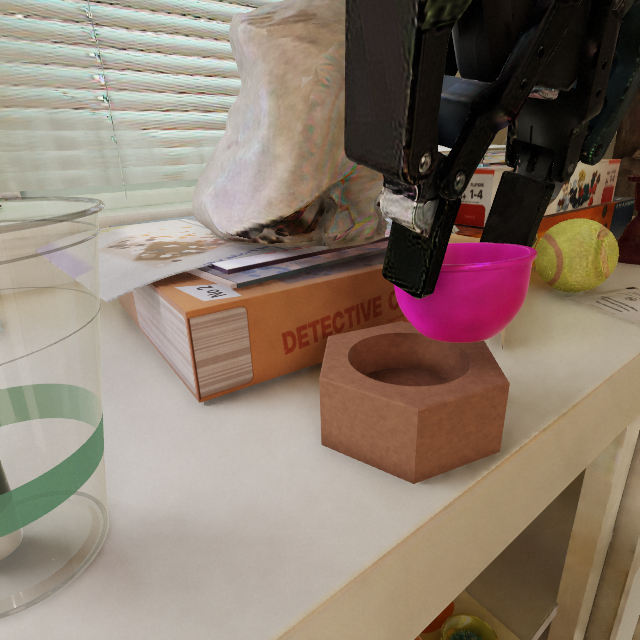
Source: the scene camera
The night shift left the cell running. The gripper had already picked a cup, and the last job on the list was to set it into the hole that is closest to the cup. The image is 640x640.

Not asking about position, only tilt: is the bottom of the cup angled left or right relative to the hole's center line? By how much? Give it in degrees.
right, 4°

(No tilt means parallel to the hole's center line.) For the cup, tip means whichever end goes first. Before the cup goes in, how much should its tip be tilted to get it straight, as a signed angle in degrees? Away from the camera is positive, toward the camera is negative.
+4°

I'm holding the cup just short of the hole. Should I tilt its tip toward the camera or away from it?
Away from the camera.
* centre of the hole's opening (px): [407, 356]
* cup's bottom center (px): [458, 330]
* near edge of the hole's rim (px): [402, 385]
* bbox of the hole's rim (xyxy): [347, 332, 471, 386]
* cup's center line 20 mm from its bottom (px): [458, 286]
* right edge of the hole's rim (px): [471, 361]
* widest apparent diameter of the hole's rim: 124 px
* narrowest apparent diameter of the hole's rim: 53 px
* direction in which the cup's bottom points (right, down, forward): [0.08, 0.96, 0.28]
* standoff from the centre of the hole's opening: 14.2 mm
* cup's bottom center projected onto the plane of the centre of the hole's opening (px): [455, 359]
